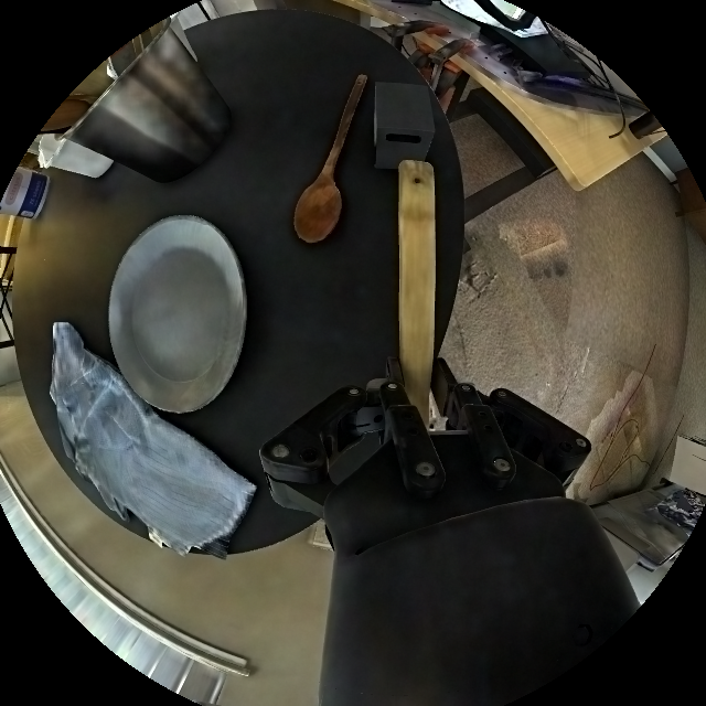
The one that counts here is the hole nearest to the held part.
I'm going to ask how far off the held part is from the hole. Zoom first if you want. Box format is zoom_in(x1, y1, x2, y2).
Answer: zoom_in(310, 80, 530, 300)
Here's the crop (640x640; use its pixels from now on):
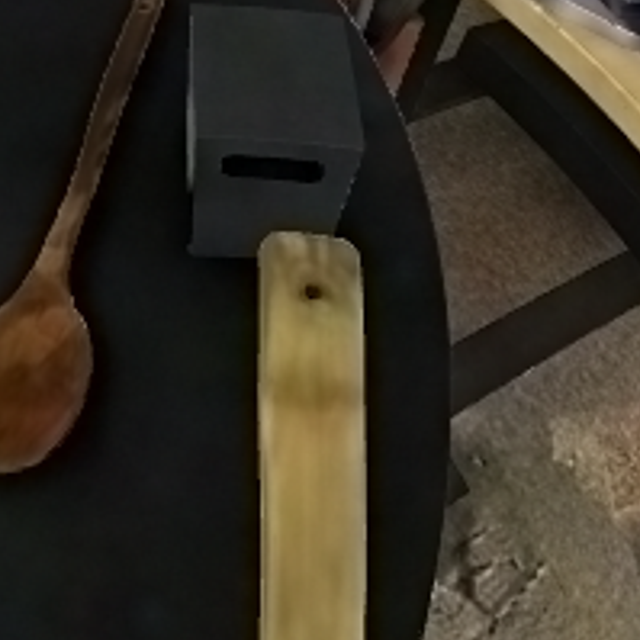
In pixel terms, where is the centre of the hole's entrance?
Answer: (273, 168)
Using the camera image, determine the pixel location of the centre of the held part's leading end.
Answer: (309, 238)
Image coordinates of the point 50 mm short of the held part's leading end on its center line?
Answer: (317, 412)
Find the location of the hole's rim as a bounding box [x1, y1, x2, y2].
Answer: [219, 155, 325, 182]
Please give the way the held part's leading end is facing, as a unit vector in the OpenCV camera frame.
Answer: [0.04, -1.00, -0.07]
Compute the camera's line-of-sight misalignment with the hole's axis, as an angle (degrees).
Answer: 52°
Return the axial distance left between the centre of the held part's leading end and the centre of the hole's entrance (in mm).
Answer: 28.6 mm
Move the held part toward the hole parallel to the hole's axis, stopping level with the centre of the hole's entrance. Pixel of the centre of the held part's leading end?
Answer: (301, 154)
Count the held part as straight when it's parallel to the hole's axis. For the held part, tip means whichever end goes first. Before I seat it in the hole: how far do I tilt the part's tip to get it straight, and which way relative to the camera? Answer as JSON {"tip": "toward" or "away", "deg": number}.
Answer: {"tip": "toward", "deg": 4}
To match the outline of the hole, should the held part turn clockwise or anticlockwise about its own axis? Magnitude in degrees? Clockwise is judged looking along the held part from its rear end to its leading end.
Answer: anticlockwise, 2°
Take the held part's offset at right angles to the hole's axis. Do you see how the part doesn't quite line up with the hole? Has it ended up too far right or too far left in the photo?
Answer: It's ended up too far right.
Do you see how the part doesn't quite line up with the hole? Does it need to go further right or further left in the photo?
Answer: It needs to go further left.
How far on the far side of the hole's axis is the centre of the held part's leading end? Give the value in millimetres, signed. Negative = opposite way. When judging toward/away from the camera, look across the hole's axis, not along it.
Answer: -6.2
